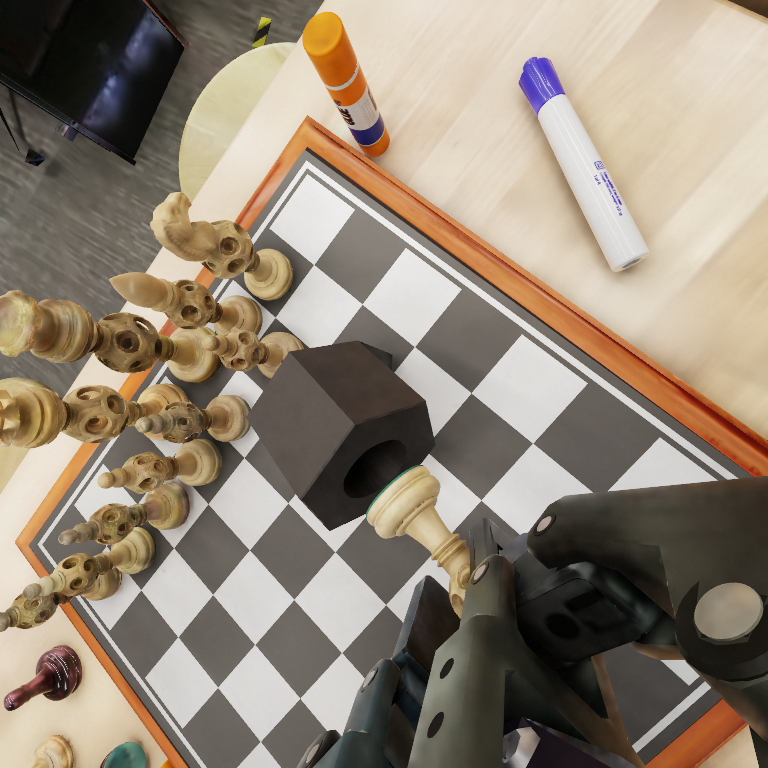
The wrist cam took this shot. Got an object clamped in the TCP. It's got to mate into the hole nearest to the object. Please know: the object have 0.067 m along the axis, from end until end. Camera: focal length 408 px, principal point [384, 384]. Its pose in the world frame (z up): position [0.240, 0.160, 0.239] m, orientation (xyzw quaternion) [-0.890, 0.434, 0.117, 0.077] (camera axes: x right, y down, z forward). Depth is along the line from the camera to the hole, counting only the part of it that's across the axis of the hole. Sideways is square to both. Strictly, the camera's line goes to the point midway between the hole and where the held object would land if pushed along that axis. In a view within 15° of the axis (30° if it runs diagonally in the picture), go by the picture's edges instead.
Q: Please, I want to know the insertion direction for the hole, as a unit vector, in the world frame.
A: [0.00, 0.92, -0.38]

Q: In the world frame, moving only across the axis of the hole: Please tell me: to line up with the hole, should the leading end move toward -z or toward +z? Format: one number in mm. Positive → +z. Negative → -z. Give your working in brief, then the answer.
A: Move to the right ≈ 0.1 mm, along [0.94, -0.14, -0.33]
Move away from the viewer ≈ 0.7 mm, along [-0.35, -0.36, -0.86]
z: 0.1 × -0.33 + 0.7 × -0.86 = -0.6 mm
Answer: -0.6

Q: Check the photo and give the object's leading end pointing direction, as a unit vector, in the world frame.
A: [0.05, 0.97, -0.24]

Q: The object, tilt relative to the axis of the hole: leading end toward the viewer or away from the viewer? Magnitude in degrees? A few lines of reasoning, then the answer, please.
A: Leading end at [395, 491]
30 mm back along its center line: [456, 561]
If it were straight, that would be at [454, 560]
The difference has a component of 3.7 px away from the viewer
At about 0.78 px/mm, that's 3.7 / 0.78 = 4.7 mm
Its tail end leans asin(4.7 / 30) = 9° that way, so its leading end points toward the viewer
Answer: toward, 9 degrees

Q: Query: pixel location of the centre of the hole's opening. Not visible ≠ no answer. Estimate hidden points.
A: [376, 469]

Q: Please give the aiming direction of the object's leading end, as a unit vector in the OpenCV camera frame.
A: [-0.64, -0.62, 0.46]

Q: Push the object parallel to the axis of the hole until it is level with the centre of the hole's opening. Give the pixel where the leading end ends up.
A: [375, 468]
